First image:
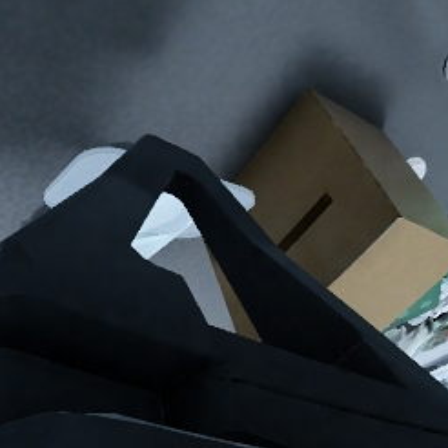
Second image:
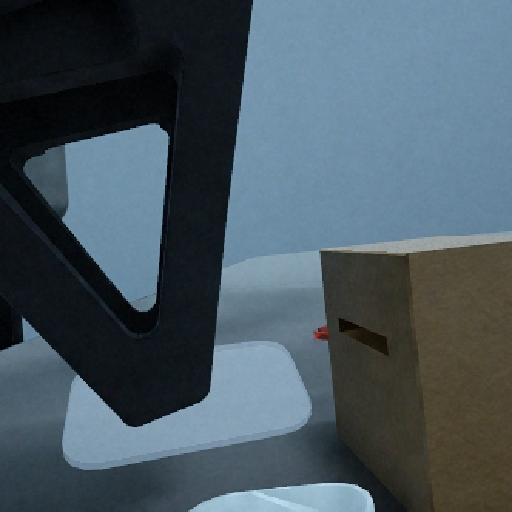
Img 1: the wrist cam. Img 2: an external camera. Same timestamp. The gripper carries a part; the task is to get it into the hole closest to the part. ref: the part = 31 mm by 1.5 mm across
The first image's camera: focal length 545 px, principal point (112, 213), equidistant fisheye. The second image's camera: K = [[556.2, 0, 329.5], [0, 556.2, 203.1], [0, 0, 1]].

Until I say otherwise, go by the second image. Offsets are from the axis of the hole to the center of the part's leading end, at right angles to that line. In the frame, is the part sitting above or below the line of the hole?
Below

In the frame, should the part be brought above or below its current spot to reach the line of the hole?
Above

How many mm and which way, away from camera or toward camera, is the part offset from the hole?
3 mm toward the camera.

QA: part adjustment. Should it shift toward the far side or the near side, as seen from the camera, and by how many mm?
Far side, 3 mm

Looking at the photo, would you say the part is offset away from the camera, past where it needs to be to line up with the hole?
No
